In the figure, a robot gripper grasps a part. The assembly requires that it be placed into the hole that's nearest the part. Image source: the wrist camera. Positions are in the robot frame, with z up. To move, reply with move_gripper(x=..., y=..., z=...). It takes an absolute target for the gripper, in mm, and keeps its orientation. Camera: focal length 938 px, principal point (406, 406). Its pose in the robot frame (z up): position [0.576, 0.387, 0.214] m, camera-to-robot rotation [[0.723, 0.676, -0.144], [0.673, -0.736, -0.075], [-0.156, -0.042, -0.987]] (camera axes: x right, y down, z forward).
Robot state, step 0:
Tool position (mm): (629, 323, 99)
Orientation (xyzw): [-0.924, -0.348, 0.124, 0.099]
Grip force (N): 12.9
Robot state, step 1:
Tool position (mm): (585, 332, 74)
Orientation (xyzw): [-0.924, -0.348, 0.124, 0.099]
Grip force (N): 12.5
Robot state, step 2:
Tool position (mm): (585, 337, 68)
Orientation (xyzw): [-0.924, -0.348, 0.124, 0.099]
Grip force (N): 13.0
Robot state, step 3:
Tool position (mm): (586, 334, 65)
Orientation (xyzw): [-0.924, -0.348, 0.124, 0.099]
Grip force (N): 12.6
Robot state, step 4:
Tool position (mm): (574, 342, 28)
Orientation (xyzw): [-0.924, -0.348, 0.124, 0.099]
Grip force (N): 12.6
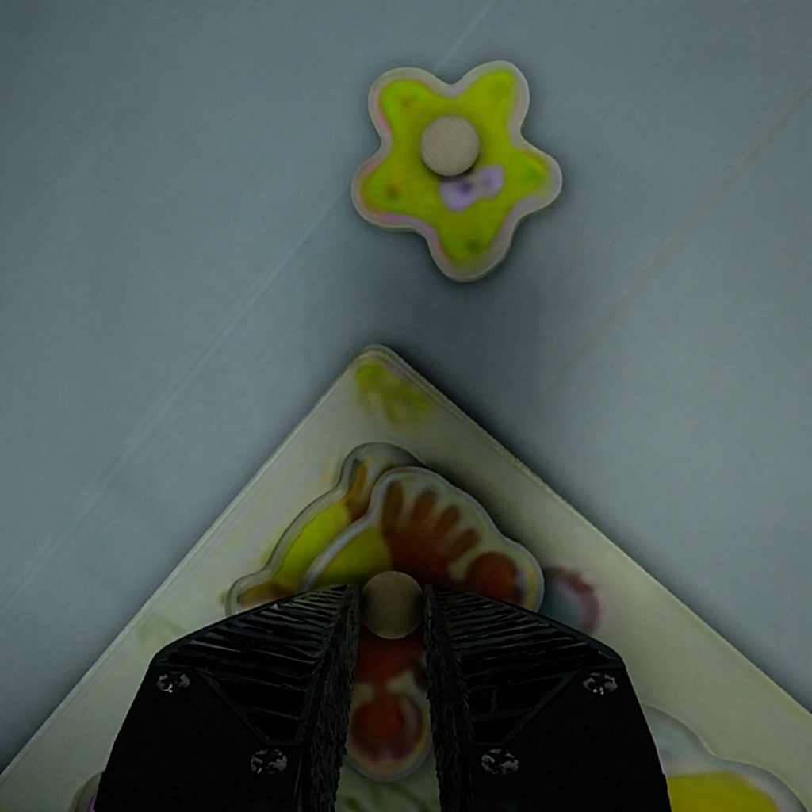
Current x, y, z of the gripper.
(574, 342, 28)
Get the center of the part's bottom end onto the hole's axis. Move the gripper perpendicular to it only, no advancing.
move_gripper(x=564, y=339, z=28)
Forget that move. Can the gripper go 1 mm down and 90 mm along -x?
move_gripper(x=484, y=342, z=27)
